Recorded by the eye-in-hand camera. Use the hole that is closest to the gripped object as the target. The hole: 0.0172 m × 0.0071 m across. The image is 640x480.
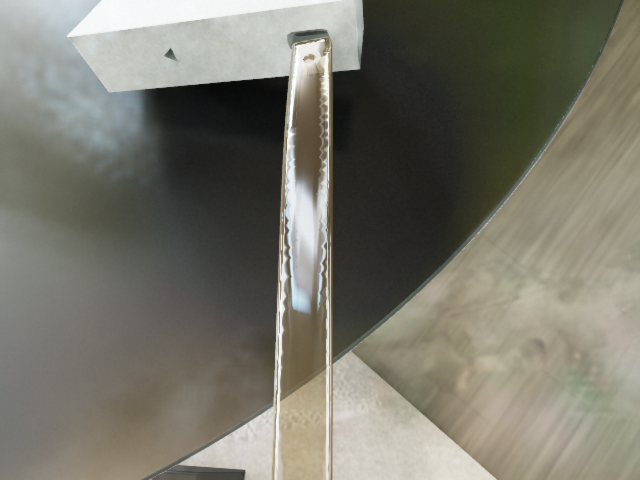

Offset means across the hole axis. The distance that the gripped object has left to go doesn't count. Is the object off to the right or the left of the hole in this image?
The right

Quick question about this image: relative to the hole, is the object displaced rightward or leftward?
It's displaced rightward.

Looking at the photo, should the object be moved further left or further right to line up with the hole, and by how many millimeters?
Further left, 2 mm

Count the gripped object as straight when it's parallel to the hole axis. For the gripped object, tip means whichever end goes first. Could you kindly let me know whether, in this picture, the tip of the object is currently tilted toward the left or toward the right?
The tip is tilted toward the left.

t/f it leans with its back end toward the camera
false

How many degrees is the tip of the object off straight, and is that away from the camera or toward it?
2°, toward the camera
